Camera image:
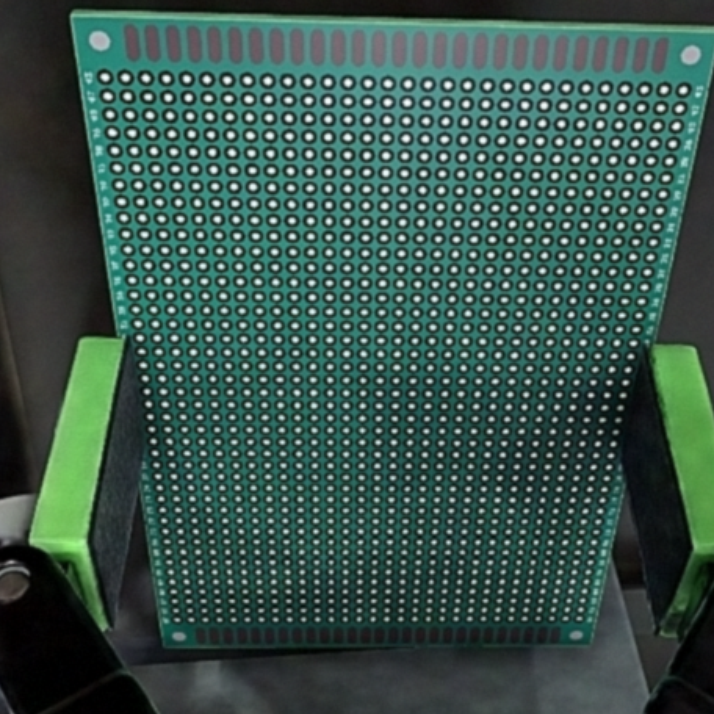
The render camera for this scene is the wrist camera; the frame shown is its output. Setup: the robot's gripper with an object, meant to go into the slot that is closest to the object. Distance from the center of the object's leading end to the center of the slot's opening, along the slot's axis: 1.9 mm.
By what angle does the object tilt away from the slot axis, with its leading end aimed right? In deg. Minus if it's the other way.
0

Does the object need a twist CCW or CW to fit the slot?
It needs a 4° twist CCW.

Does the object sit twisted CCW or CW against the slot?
It sits twisted 4° CW.

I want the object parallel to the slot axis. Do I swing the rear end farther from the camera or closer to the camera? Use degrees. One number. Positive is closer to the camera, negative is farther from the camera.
8

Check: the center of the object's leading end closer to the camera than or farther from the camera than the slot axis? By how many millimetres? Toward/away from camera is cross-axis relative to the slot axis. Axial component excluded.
2 mm closer

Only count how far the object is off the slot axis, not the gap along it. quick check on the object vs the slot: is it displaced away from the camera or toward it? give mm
toward the camera, 2 mm

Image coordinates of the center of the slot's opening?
[332, 638]

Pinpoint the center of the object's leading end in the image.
[379, 643]

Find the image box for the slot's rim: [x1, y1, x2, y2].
[104, 611, 553, 667]

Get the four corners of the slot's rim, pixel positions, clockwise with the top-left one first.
[107, 639], [547, 611], [553, 638], [104, 667]

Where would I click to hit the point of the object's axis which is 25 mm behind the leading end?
[382, 552]

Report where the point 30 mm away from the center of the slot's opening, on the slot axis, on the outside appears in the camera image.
[332, 546]

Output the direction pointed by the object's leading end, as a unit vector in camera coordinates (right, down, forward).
[-0.04, 0.80, 0.60]

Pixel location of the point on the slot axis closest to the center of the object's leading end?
[332, 633]

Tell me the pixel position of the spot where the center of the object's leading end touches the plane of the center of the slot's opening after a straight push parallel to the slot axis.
[378, 649]

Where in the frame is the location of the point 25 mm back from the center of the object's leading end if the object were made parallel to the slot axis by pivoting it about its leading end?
[383, 567]
